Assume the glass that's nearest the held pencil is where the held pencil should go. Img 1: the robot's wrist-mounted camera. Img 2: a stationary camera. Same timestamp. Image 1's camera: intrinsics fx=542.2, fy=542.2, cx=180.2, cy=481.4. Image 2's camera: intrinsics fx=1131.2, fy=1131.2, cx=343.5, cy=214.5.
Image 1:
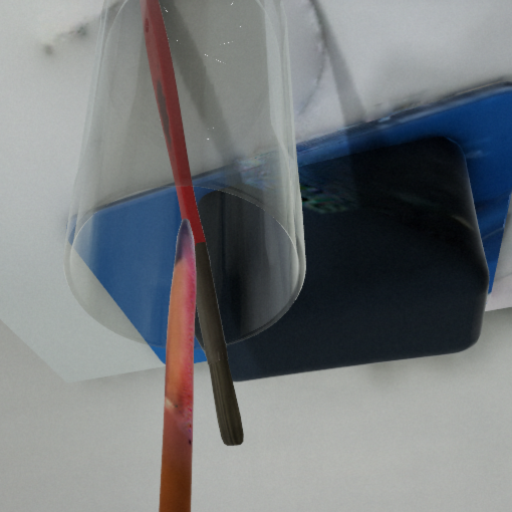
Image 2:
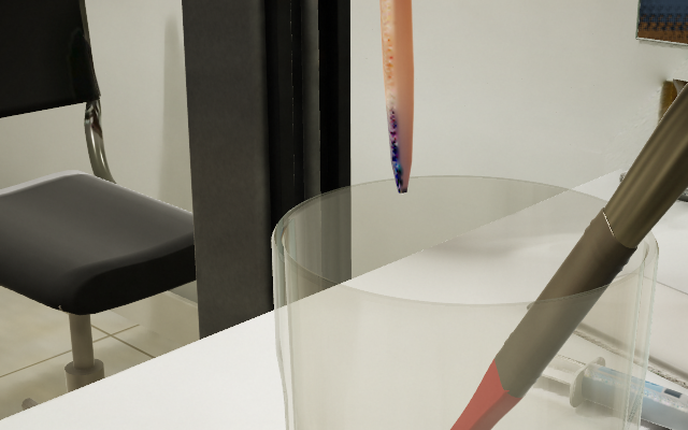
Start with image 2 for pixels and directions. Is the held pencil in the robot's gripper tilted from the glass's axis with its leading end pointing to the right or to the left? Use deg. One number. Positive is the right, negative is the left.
2.5
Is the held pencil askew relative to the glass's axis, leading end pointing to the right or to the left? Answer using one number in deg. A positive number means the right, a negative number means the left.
2.5
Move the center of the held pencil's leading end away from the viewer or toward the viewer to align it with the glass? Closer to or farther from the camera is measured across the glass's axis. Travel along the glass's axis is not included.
Toward
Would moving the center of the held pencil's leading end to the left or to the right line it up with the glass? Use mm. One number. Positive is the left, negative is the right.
-13.8
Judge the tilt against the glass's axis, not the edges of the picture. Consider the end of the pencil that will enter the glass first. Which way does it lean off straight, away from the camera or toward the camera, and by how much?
Toward the camera, 4.3°
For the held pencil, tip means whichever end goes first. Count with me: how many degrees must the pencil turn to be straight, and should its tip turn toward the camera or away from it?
4.3 degrees, away from the camera.
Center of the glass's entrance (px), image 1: (183, 282)
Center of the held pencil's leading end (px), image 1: (185, 220)
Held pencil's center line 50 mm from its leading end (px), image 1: (180, 354)
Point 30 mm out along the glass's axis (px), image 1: (181, 356)
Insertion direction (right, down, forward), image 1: [0.03, -0.94, 0.34]
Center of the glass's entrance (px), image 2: (462, 230)
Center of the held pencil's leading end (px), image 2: (402, 194)
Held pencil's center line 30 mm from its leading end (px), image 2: (398, 68)
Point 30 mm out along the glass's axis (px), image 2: (466, 96)
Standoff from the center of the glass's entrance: 0.3 mm
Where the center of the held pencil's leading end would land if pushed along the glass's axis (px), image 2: (402, 195)
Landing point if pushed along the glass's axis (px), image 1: (185, 219)
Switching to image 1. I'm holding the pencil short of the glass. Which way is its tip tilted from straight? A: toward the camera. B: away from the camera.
B
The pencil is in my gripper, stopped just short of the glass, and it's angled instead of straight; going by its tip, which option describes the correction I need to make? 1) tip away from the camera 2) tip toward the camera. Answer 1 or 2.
2
